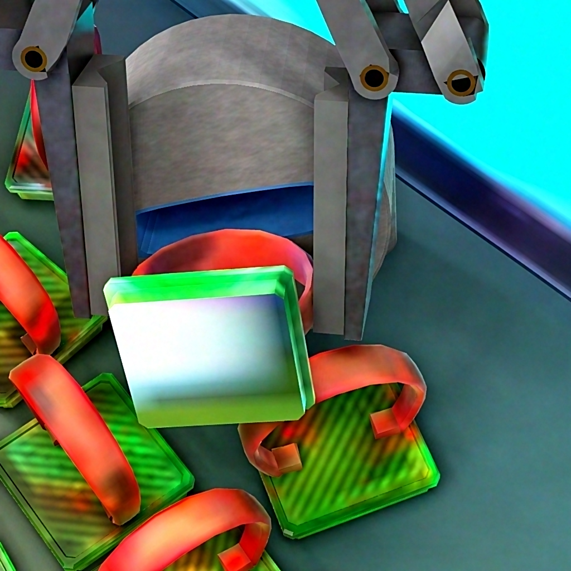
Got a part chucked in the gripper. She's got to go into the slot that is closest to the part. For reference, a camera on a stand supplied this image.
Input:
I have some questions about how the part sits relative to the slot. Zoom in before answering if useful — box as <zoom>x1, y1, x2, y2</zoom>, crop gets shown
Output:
<zoom>80, 100, 410, 430</zoom>
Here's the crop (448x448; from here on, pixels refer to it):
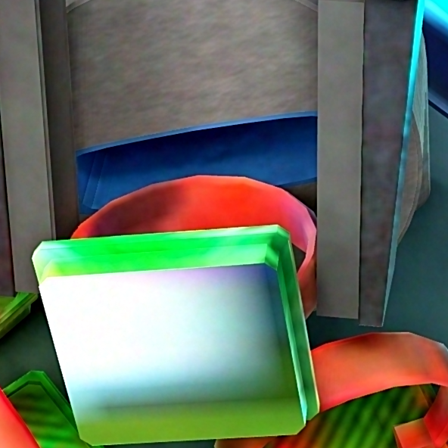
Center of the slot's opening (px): x=205, y=163
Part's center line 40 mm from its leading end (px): x=180, y=329
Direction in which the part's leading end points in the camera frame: [0.08, -0.60, 0.80]
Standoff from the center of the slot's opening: 2.3 mm
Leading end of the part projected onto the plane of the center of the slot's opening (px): x=206, y=190
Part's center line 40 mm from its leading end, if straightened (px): x=179, y=332
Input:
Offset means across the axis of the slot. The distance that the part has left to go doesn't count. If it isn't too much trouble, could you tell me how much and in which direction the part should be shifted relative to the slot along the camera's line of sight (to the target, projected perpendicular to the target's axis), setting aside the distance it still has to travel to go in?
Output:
6.2 mm toward the camera
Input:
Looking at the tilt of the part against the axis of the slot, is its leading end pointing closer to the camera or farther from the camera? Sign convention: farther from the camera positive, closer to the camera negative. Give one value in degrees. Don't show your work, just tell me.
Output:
1
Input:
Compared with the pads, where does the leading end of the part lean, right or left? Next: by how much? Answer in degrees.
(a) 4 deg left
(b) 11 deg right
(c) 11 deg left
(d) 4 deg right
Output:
a
